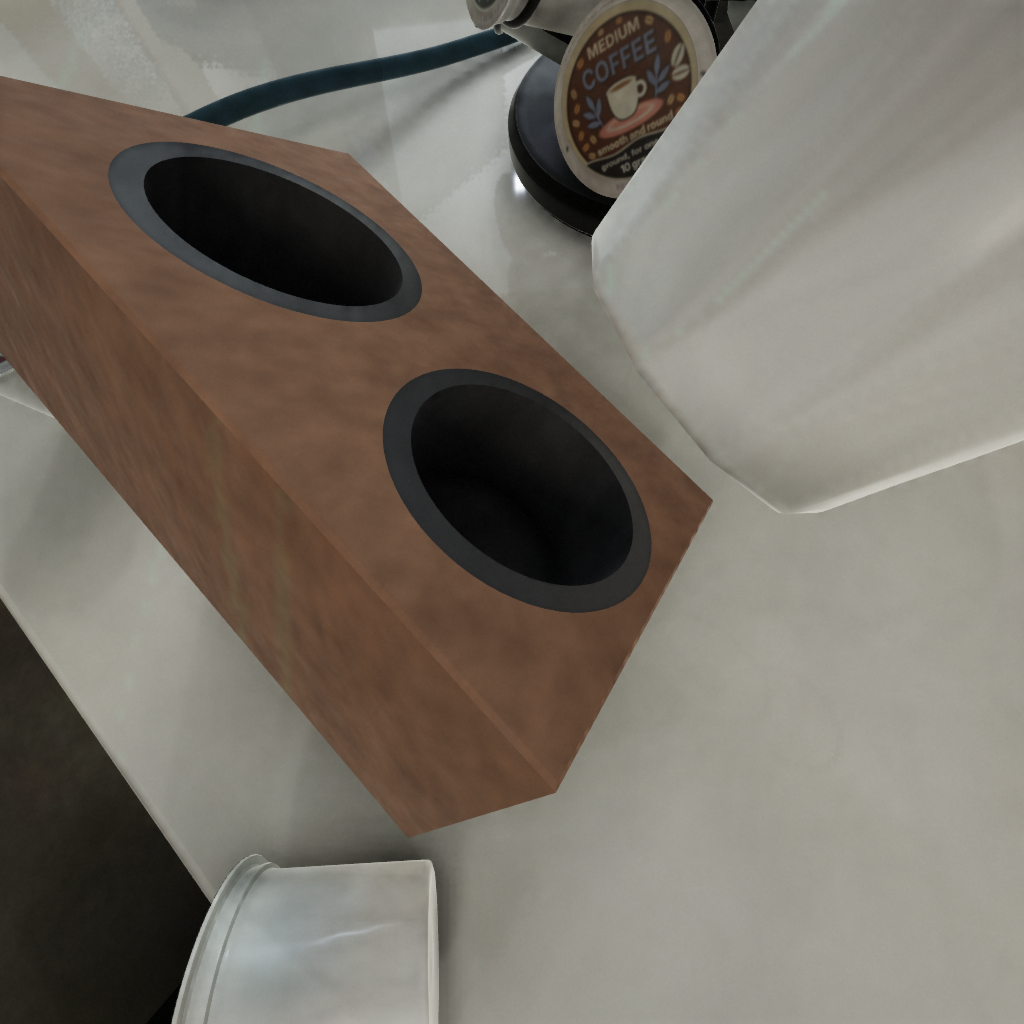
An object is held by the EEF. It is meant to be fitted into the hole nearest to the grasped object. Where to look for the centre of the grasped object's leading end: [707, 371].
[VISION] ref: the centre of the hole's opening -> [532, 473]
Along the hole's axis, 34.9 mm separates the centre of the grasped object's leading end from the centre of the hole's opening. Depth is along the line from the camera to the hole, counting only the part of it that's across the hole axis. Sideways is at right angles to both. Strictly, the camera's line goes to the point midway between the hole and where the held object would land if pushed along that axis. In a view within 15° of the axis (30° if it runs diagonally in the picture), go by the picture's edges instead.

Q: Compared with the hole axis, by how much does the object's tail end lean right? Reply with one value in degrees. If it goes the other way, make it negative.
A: 9
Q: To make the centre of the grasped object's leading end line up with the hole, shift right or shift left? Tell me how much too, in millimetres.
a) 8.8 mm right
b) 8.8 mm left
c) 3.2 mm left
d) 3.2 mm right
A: b
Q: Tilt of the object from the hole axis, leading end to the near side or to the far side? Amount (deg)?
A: 0 degrees
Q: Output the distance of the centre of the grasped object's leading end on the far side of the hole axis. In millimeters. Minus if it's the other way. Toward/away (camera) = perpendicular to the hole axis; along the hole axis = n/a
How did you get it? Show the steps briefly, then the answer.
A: Leading end at [707, 371], hole at [532, 473]
Gap along the axis ≈ 34.9 mm
Pushed straight in, it lands at [541, 541]
Its miss has a component of 45.1 px to the near side
Scale that way ≈ 3.66 px/mm
Offset = 45.1 / 3.66 = 12.3 mm
=> -12.3
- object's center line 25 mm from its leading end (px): [1004, 143]
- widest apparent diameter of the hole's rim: 256 px
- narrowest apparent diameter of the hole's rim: 154 px
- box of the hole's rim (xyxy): [411, 384, 632, 585]
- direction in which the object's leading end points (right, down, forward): [-0.59, 0.47, 0.66]
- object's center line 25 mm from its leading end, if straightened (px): [968, 105]
